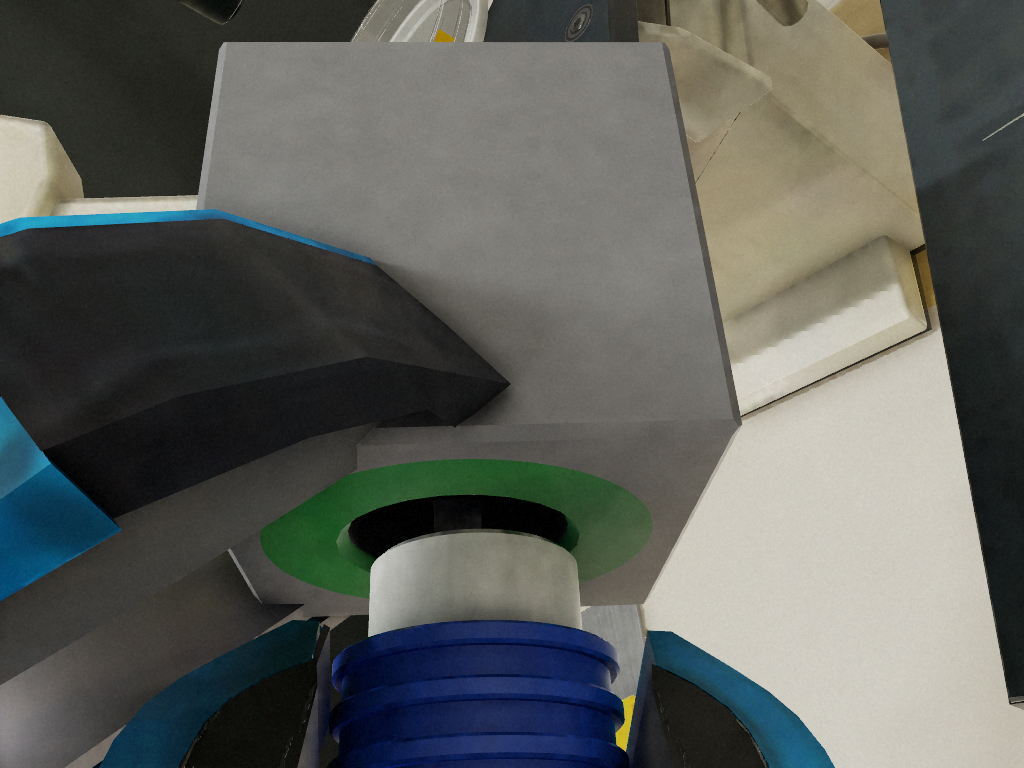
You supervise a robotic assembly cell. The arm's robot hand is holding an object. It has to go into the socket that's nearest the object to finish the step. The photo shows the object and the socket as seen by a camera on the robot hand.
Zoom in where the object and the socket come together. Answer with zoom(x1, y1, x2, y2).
zoom(280, 338, 710, 768)
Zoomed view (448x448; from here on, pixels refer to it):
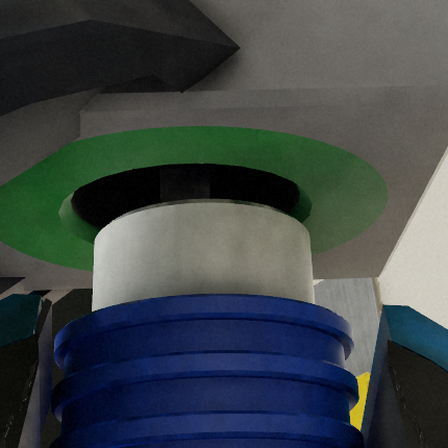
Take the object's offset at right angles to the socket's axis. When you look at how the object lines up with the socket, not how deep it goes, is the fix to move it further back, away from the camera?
No
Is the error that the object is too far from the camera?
Yes
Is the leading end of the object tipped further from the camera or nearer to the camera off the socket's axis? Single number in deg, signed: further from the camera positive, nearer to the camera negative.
1
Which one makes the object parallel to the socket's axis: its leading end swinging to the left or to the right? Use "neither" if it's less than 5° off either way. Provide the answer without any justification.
neither
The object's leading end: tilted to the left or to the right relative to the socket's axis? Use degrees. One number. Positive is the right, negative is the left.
1
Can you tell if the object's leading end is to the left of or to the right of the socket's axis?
right
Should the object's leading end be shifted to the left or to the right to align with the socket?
left
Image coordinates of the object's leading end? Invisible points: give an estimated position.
x=202, y=237
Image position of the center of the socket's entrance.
x=185, y=212
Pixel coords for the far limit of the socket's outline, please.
x=187, y=252
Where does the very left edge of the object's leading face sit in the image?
x=95, y=240
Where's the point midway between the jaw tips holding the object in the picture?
x=209, y=384
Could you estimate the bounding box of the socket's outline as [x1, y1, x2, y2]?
[63, 164, 303, 252]
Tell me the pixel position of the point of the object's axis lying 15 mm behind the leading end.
x=204, y=338
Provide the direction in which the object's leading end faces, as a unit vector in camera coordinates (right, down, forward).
[-0.04, -0.86, 0.52]
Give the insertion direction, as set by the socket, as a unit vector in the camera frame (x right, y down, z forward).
[-0.06, -0.86, 0.50]
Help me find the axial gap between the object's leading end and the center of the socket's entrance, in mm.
1.3
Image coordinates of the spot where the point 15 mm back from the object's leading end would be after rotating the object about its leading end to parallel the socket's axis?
x=207, y=338
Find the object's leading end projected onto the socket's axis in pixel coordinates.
x=185, y=221
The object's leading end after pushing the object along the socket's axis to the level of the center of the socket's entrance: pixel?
x=202, y=229
